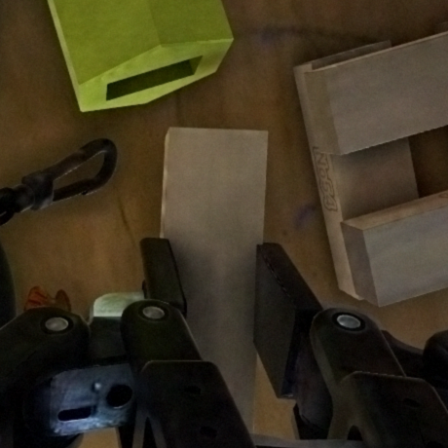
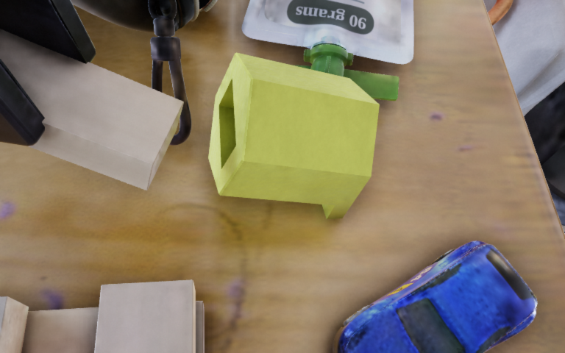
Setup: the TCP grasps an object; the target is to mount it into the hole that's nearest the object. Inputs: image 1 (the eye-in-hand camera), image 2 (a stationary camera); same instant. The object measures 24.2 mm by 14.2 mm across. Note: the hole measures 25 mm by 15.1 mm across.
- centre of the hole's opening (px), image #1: (152,79)
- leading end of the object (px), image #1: (214,133)
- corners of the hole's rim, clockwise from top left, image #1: (107,83), (203,54), (193,74), (106,101)
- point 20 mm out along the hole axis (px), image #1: (174,150)
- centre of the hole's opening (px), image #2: (226,123)
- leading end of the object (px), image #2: (165,145)
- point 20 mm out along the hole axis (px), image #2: (162,113)
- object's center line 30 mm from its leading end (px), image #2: (61,104)
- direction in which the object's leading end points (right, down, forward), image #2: [0.91, 0.37, 0.18]
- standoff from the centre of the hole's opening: 18.6 mm
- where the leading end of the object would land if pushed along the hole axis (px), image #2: (228,153)
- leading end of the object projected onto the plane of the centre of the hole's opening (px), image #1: (192,66)
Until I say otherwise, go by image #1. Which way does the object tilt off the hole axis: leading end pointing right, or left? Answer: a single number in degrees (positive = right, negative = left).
+20
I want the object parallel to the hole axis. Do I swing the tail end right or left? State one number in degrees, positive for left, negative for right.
-20
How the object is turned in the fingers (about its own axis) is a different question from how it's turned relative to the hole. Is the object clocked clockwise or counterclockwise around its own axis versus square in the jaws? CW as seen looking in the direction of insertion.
counterclockwise
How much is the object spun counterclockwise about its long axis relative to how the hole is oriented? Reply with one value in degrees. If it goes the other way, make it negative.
+3
